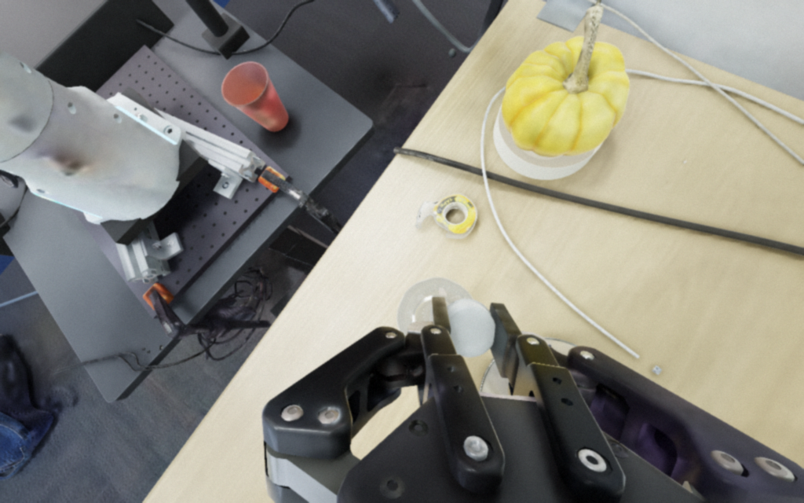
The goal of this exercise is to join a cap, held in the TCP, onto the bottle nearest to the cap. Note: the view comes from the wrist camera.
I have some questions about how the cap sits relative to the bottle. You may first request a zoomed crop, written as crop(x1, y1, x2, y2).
crop(360, 260, 540, 440)
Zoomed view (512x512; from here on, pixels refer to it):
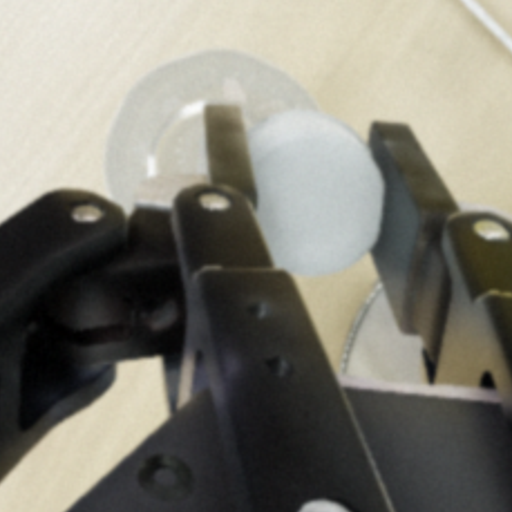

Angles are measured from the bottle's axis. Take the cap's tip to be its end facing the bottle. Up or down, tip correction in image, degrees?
Down 14°

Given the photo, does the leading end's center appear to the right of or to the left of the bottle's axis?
Right

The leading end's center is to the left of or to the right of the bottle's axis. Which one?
Right

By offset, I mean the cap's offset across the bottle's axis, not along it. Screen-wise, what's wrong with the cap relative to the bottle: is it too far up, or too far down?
It's too far down on the screen.

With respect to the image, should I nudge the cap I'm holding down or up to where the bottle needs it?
up
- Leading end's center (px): x=301, y=184
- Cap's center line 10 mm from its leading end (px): x=309, y=200
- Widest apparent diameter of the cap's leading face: 154 px
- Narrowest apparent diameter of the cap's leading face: 149 px
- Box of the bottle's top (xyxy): [157, 111, 271, 227]
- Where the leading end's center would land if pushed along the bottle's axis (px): x=293, y=179
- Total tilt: 15°
